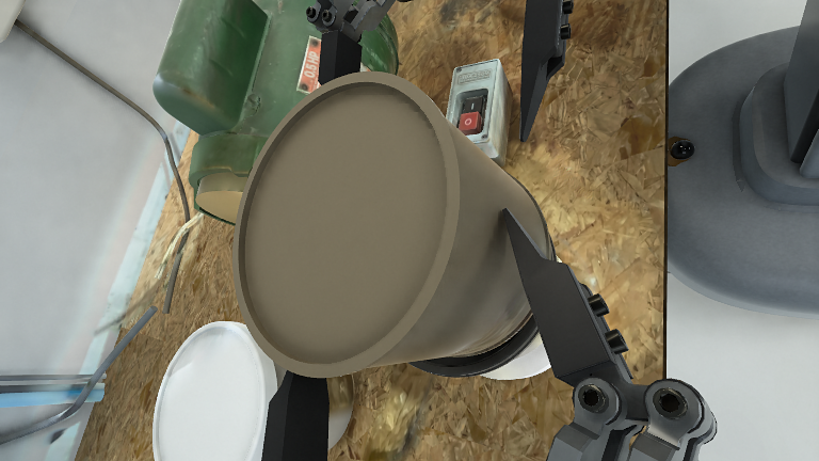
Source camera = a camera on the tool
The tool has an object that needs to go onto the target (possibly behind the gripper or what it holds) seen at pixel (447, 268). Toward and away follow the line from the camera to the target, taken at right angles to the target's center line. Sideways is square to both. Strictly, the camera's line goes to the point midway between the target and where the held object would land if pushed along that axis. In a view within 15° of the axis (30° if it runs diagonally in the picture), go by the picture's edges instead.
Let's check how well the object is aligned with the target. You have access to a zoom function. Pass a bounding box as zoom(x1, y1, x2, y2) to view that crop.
zoom(280, 0, 700, 420)
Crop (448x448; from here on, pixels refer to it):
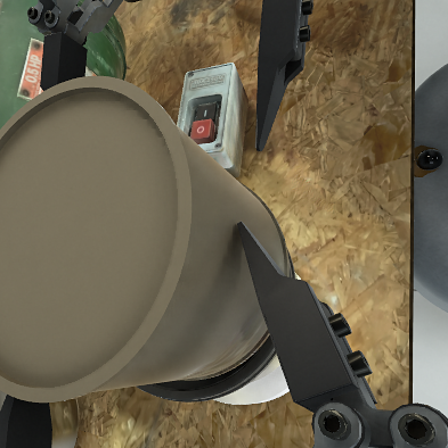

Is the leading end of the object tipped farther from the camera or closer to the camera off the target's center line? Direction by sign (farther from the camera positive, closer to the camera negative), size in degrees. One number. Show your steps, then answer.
If it were straight, the object would be seen about 27° from end-on
It's seen about 29° from end-on
Its back end leans 29 - 27 = 2° farther from the camera, so its leading end points closer to the camera
So: -2

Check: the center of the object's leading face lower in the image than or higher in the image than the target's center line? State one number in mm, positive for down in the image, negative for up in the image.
-7.6

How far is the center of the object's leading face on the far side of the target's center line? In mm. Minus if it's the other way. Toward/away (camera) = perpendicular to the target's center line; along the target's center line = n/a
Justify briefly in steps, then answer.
Leading end at (182, 272), target at (178, 286)
Gap along the axis ≈ 17.9 mm
Pushed straight on, it lands at (194, 280)
Its miss has a component of 10.6 px closer to the camera
Scale that way ≈ 1.65 px/mm
Offset = 10.6 / 1.65 = 6.4 mm
So: -6.4

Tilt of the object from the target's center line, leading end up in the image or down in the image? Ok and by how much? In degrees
7° up

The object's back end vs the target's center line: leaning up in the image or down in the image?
Down
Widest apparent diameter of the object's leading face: 209 px
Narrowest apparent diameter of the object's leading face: 185 px
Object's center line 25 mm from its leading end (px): (156, 264)
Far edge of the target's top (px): (111, 246)
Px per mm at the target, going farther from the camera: 1.6
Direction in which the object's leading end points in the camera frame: [0.56, 0.20, 0.80]
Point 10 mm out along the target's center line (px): (171, 282)
